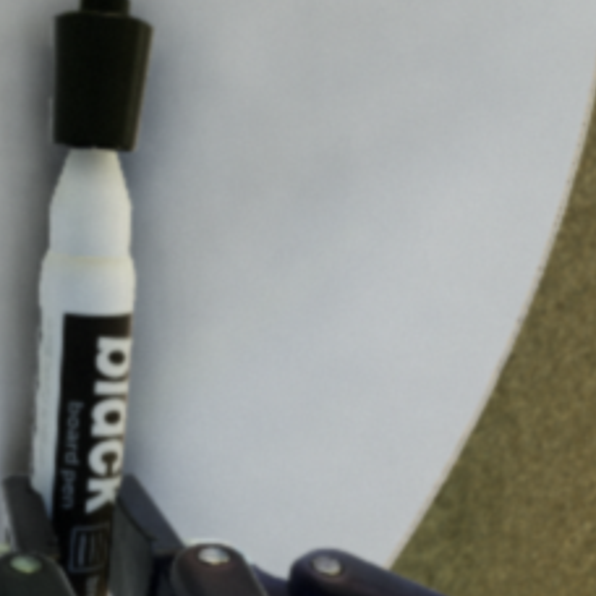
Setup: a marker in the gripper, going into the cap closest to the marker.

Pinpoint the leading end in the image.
(93, 150)
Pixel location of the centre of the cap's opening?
(93, 145)
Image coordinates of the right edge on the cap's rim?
(134, 150)
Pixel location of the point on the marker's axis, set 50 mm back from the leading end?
(79, 418)
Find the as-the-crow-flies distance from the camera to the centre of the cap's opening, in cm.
14.7 cm
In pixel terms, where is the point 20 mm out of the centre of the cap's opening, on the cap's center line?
(82, 255)
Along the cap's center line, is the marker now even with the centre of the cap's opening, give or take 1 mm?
yes
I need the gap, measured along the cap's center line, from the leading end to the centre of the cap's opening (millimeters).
0.8 mm
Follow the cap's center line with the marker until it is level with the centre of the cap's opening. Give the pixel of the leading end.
(93, 145)
